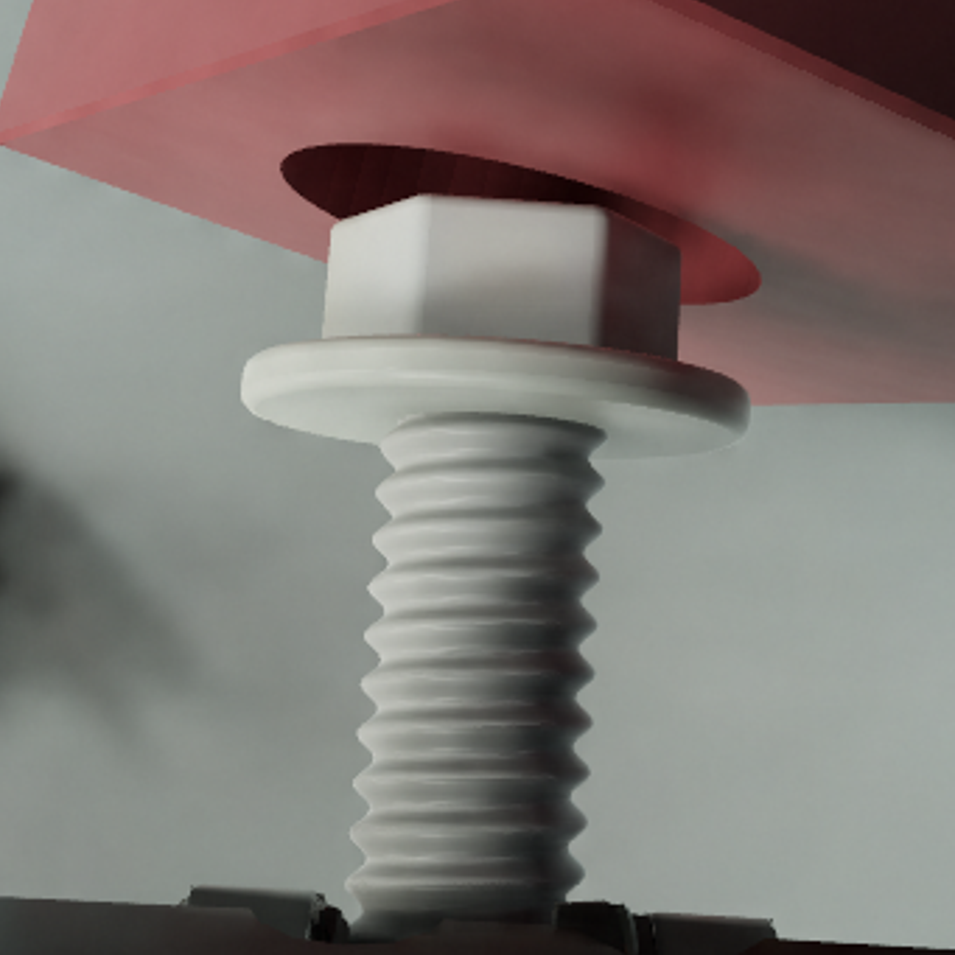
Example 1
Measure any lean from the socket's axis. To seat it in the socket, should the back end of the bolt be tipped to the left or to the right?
left

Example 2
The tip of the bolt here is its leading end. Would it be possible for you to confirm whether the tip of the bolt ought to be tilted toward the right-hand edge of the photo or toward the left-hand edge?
It ought to be tilted toward the right-hand edge.

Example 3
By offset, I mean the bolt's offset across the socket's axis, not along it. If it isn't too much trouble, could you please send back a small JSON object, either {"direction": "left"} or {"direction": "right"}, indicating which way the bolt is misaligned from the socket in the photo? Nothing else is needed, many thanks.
{"direction": "left"}

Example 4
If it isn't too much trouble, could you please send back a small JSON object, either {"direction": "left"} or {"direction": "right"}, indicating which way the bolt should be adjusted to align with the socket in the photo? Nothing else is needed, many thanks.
{"direction": "right"}

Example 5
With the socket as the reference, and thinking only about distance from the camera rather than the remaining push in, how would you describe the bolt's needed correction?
Further from the camera

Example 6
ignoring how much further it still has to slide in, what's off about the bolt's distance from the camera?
it's too close

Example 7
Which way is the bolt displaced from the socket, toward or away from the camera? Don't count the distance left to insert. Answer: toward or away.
toward
